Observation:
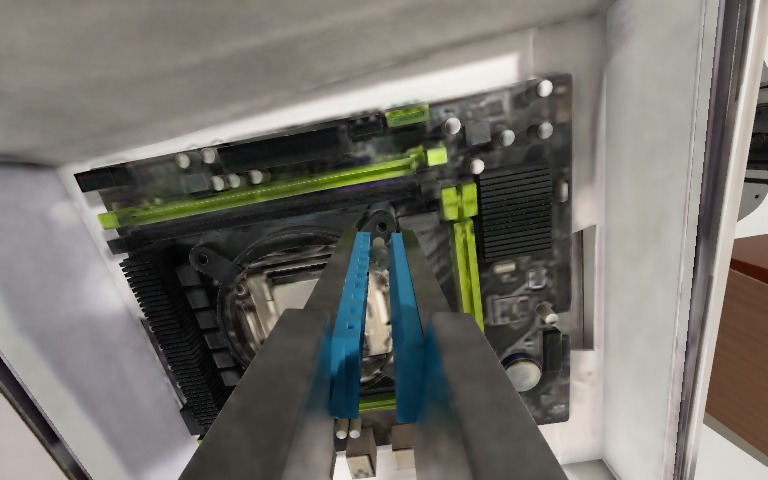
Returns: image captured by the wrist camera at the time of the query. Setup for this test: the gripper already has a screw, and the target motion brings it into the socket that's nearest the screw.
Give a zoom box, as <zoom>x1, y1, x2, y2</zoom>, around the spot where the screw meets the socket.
<zoom>330, 190, 430, 290</zoom>
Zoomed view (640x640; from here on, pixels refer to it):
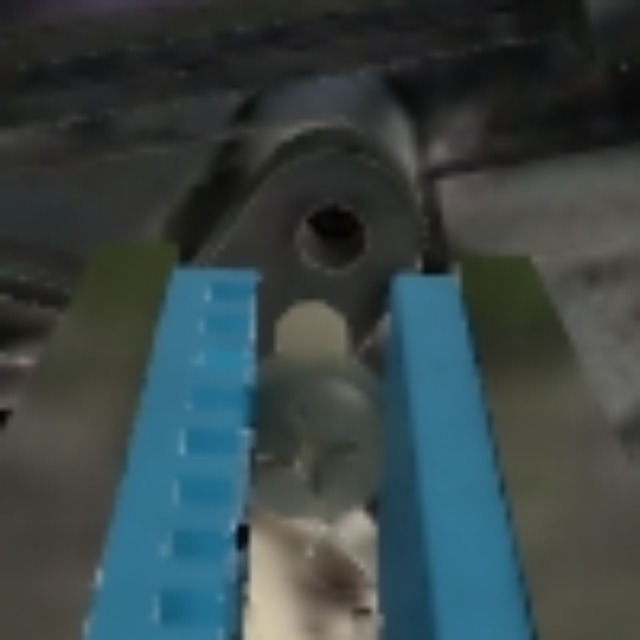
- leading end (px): [312, 333]
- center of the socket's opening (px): [333, 237]
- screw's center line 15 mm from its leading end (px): [308, 451]
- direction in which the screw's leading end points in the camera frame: [-0.01, -0.37, 0.93]
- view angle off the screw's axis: 22 deg
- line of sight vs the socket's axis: 15 deg

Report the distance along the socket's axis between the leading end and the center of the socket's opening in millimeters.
Unclear when looking along the axis: roughly 10 to 23 mm. A side view would help.
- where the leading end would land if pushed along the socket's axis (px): [318, 245]

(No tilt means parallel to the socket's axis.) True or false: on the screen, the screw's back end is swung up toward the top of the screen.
False

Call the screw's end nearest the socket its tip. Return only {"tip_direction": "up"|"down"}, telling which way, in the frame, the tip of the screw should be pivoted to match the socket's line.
{"tip_direction": "down"}

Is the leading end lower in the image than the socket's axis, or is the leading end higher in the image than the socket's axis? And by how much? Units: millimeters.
lower, 0.5 mm

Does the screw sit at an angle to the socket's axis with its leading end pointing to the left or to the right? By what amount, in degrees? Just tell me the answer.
left, 1 deg
